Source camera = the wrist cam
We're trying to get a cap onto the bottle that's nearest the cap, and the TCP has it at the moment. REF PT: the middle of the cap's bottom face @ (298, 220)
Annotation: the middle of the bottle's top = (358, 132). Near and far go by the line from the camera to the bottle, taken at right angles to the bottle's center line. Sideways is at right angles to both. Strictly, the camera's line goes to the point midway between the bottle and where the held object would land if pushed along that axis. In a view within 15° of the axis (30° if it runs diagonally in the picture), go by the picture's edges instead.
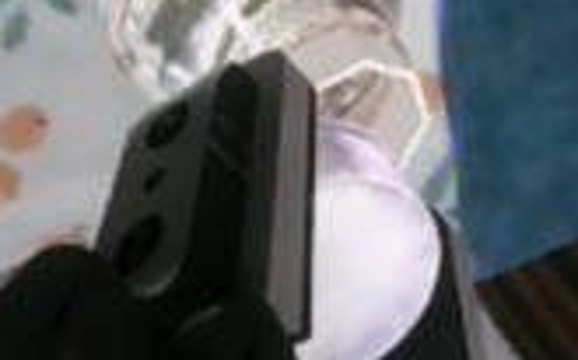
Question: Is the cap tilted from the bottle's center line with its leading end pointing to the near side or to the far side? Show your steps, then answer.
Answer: If it were straight, the cap would be seen about 46° from end-on
It's seen about 39° from end-on
Its rear end leans 46 - 39 = 7° to the near side, so its leading end points to the far side
Final answer: Far side

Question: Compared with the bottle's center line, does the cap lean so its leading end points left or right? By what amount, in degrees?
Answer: 0°

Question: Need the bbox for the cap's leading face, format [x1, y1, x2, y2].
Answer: [185, 115, 403, 317]

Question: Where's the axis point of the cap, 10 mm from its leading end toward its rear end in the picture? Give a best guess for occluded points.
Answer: (321, 267)

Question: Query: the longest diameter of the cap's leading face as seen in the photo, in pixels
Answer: 233 px

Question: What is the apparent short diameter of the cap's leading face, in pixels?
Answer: 184 px

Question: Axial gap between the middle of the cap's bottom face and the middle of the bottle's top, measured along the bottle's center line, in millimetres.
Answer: 12.3 mm

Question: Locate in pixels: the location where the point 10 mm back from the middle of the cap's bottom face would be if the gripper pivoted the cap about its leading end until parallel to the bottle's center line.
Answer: (326, 272)

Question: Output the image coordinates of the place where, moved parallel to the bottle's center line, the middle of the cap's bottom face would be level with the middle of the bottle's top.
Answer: (269, 165)

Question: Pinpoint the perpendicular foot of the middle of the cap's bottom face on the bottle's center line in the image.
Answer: (393, 181)
